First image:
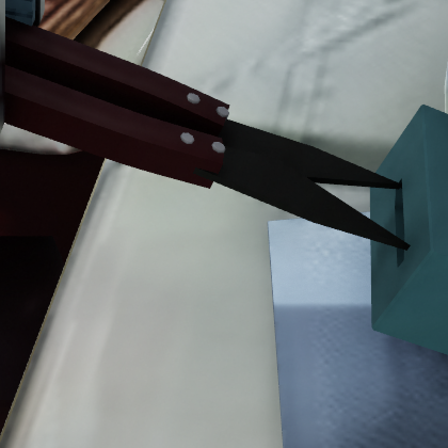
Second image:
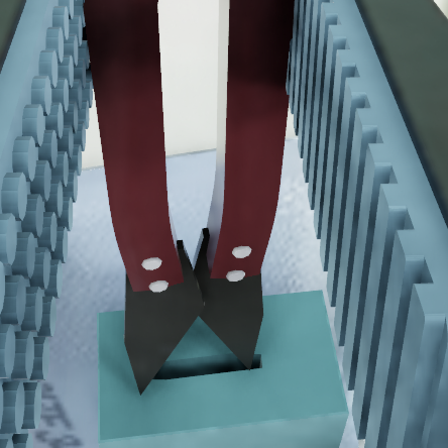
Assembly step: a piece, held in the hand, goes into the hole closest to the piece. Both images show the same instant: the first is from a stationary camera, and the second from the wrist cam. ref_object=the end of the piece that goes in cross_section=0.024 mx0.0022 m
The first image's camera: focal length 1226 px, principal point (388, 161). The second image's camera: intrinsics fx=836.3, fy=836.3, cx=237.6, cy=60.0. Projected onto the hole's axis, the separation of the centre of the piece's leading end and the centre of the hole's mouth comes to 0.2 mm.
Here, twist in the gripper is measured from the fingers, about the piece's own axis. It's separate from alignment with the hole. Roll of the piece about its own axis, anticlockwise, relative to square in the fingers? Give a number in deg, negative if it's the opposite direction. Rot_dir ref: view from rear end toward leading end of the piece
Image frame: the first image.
11
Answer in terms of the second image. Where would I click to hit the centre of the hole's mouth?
(198, 366)
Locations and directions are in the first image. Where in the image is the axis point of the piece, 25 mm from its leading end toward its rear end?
(300, 178)
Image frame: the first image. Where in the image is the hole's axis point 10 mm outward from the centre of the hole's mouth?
(359, 207)
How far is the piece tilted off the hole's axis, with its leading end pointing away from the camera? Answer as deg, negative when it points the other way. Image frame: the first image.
-1
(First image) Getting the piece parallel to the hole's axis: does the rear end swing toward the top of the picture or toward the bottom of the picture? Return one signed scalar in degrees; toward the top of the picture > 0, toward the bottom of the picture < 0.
0
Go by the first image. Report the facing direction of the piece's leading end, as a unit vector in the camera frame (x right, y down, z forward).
[0.89, 0.34, 0.31]
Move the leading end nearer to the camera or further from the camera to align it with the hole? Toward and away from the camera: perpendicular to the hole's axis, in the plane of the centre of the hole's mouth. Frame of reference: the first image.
Further
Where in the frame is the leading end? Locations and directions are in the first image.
(404, 216)
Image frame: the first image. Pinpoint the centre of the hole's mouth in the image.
(399, 221)
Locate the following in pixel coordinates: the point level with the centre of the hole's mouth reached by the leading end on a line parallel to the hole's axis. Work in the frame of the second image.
(195, 379)
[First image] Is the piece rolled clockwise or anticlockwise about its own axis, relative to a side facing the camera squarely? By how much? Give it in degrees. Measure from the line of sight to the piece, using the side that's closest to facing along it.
32° clockwise
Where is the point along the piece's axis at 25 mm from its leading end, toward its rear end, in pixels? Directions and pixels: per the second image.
(194, 316)
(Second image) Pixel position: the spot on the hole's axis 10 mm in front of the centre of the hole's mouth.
(197, 343)
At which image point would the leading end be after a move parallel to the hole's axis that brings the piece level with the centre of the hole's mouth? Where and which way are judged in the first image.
(405, 216)
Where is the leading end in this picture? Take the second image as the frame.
(195, 379)
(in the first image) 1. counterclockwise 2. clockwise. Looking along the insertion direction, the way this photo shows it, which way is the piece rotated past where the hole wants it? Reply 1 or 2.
1
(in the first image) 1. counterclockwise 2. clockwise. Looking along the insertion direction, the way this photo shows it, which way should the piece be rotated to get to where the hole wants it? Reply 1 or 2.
2
